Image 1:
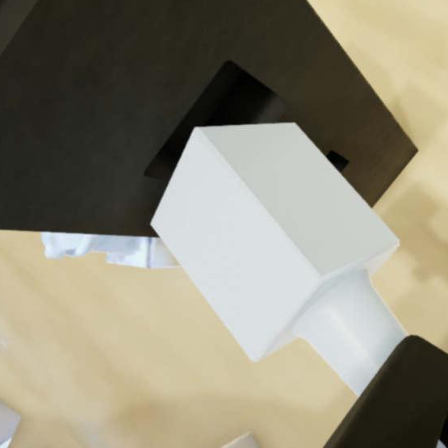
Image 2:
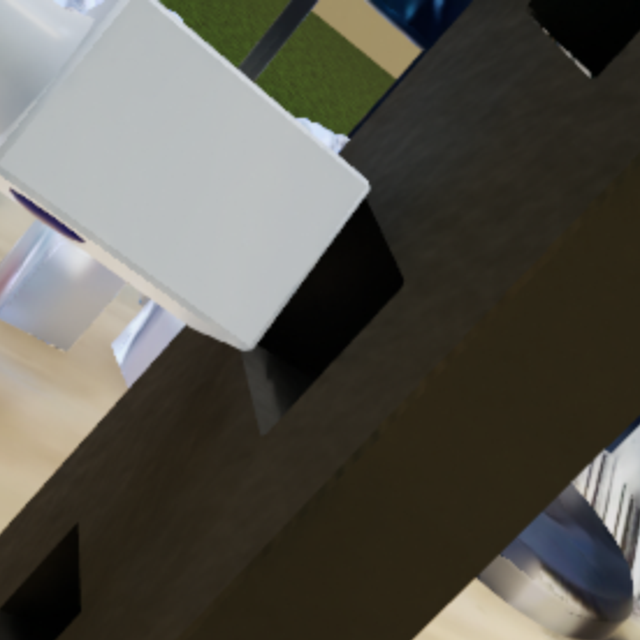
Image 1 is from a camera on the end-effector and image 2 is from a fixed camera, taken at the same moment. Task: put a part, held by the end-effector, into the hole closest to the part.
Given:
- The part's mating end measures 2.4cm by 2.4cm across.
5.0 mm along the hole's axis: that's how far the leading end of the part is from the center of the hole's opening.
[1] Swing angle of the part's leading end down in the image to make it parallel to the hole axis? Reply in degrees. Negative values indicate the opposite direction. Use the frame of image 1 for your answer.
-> 7.7
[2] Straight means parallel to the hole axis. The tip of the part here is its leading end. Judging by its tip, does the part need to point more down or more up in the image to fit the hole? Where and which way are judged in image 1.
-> down
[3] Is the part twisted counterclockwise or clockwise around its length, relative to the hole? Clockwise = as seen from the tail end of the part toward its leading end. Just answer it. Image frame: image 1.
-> Counterclockwise
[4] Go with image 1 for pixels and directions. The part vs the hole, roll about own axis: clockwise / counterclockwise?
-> Counterclockwise
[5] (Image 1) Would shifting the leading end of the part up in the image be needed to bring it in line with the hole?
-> Yes
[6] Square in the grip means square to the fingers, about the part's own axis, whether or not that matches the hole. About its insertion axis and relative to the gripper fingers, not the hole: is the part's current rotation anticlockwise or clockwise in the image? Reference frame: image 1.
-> anticlockwise
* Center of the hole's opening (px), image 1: (224, 135)
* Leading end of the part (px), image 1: (224, 169)
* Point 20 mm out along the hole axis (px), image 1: (296, 199)
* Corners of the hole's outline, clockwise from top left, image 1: (227, 58), (290, 103), (221, 193), (141, 175)
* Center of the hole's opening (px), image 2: (314, 308)
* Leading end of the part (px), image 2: (280, 261)
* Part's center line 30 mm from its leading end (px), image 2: (67, 96)
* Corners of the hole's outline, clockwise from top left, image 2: (361, 188), (406, 283), (261, 439), (235, 329)
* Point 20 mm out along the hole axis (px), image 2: (175, 217)
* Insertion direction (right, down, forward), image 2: [0.66, 0.48, 0.59]
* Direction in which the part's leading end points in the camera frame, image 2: [0.67, 0.56, 0.48]
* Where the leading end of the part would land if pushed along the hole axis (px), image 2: (312, 283)
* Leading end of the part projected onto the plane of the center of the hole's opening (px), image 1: (206, 154)
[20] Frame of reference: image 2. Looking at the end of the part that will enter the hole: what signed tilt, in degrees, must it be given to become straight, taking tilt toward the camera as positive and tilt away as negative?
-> -6.5°
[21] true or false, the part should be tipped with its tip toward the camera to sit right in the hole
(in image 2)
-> false
